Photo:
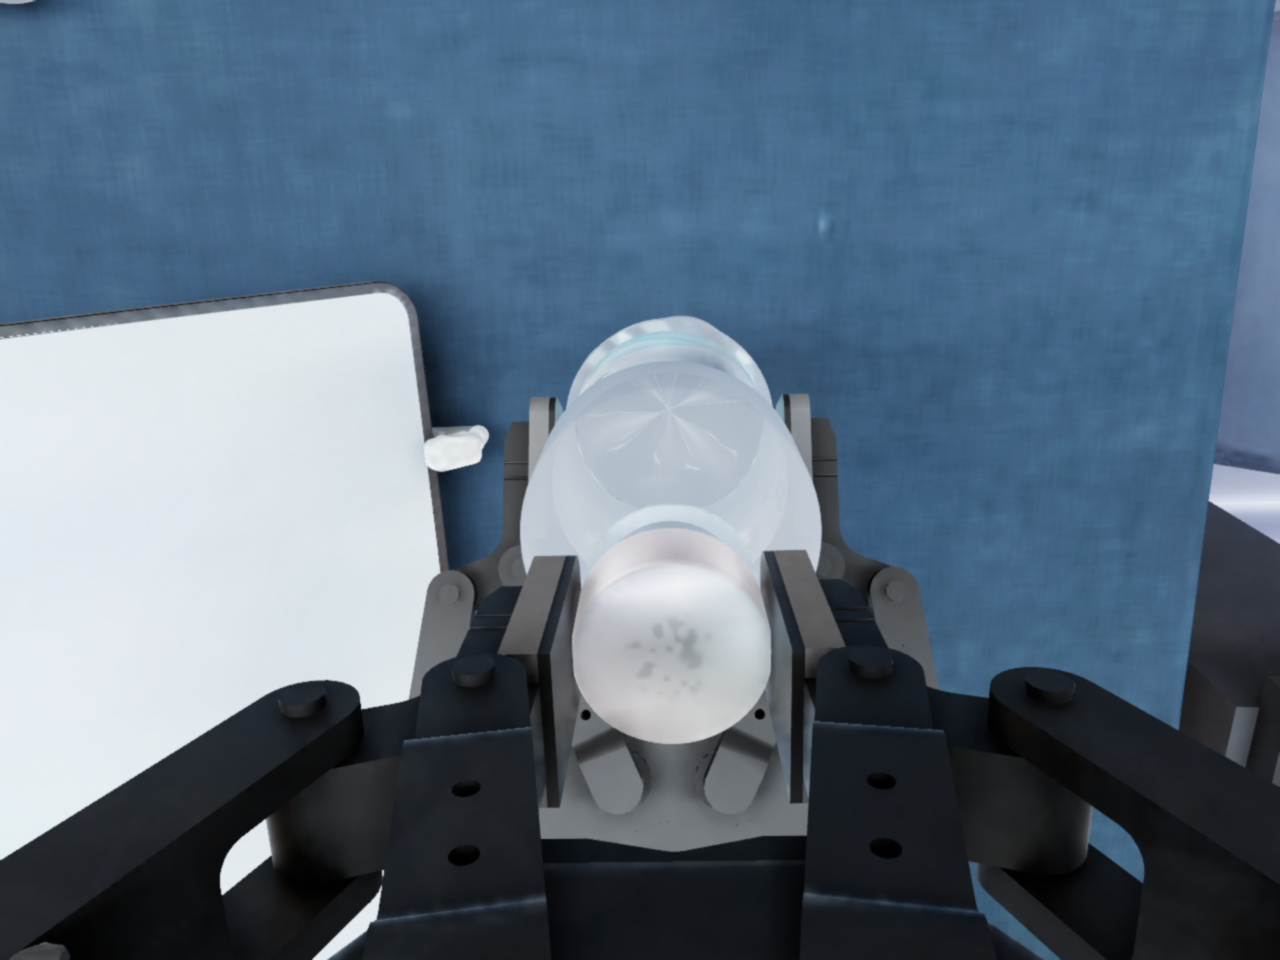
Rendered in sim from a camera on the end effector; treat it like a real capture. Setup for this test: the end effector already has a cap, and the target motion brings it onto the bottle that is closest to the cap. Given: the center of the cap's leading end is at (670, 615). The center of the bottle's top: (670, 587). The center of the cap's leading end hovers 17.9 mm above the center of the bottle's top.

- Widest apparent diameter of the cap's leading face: 186 px
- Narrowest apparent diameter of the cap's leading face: 170 px
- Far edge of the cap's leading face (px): (671, 698)
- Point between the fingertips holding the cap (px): (671, 626)
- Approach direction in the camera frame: [0.03, -0.30, 0.96]
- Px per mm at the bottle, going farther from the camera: 5.2
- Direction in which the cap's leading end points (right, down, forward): [0.02, -0.29, 0.96]
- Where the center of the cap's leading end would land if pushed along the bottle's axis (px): (670, 572)
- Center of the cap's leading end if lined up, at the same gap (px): (670, 631)

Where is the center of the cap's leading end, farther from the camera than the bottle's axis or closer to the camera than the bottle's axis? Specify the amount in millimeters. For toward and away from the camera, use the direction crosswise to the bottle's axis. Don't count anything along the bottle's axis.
2.8 mm closer

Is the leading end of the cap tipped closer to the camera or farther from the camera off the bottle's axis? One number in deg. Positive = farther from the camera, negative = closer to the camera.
0
